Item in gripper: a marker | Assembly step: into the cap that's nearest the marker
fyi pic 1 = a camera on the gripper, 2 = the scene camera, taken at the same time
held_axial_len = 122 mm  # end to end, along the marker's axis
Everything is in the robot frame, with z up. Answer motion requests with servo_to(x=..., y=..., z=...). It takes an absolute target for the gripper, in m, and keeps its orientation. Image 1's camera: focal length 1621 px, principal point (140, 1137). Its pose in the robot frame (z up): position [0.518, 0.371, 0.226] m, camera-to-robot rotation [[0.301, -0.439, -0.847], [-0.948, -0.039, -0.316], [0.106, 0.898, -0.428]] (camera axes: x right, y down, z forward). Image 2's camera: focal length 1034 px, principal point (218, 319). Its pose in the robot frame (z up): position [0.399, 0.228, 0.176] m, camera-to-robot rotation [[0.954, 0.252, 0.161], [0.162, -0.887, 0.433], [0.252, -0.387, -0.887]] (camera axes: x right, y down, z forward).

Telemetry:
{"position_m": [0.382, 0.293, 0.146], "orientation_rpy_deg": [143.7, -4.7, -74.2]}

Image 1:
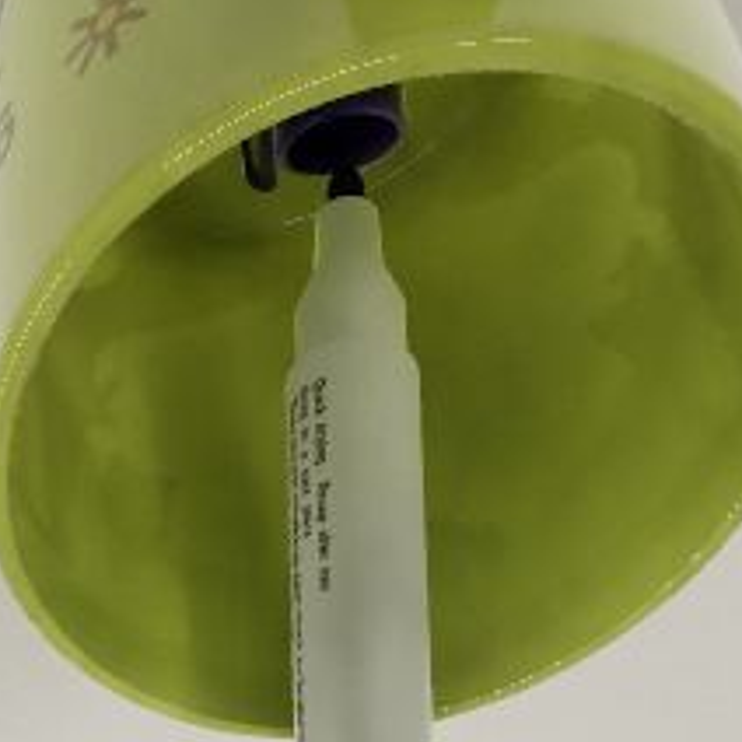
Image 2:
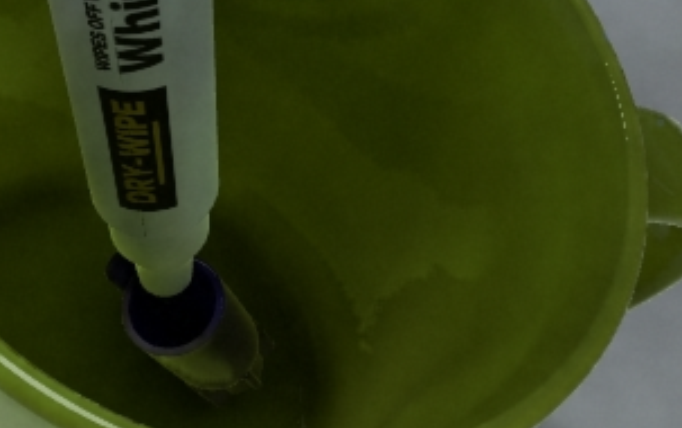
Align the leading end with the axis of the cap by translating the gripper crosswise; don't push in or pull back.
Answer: servo_to(x=0.382, y=0.293, z=0.146)
